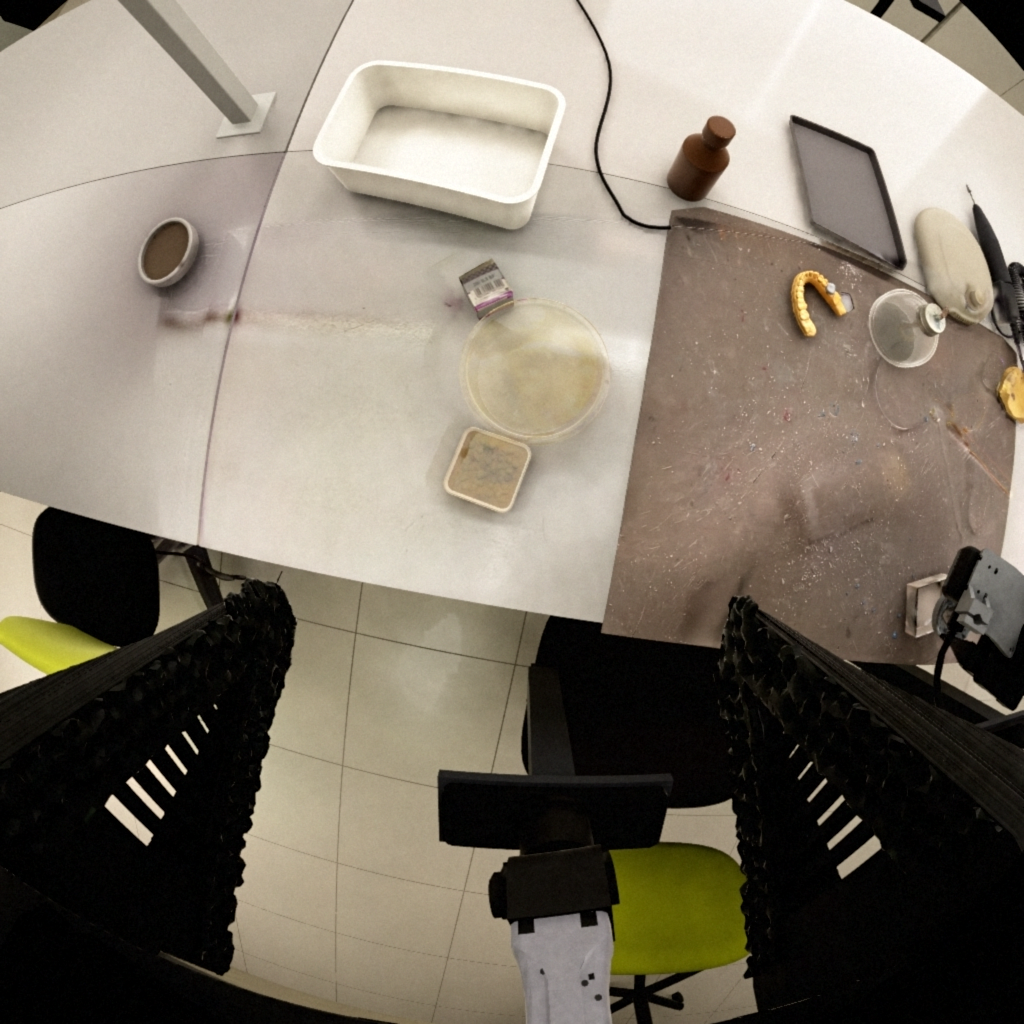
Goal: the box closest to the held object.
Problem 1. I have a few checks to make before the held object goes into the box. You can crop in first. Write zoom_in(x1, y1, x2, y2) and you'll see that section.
zoom_in(880, 540, 980, 640)
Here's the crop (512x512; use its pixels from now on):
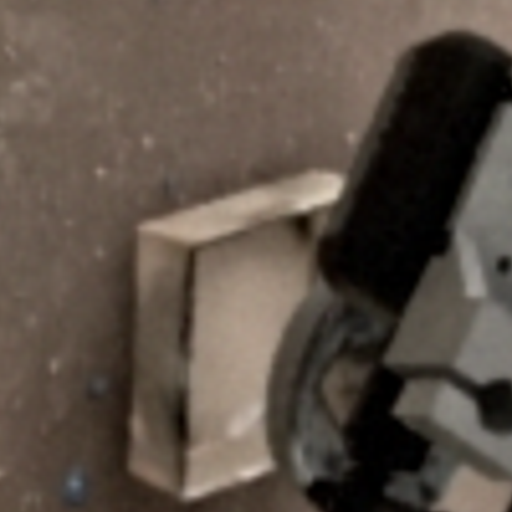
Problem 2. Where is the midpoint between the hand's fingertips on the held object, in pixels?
(384, 385)
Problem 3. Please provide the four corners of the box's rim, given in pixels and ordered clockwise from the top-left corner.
(196, 247), (368, 189), (356, 429), (184, 496)
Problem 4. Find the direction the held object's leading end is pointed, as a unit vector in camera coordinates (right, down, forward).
[0.22, 0.04, 0.97]
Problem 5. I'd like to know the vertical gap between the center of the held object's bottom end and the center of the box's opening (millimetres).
29.0 mm
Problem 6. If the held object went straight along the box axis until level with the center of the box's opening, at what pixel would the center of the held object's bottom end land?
(264, 347)
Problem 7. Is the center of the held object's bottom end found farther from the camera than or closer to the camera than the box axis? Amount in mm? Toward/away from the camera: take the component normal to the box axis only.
closer, 4.4 mm
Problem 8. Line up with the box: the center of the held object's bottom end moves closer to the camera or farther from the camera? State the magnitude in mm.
farther, 4.4 mm
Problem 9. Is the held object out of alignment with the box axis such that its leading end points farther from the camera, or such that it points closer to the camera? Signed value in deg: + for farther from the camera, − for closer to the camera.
13.4
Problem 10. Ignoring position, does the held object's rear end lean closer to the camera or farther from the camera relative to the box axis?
closer
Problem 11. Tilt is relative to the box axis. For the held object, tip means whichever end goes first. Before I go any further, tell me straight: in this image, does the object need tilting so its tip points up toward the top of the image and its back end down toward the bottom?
Yes
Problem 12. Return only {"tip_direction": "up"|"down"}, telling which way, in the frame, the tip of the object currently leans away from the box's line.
{"tip_direction": "down"}
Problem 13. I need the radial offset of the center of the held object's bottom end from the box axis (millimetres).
4.8 mm
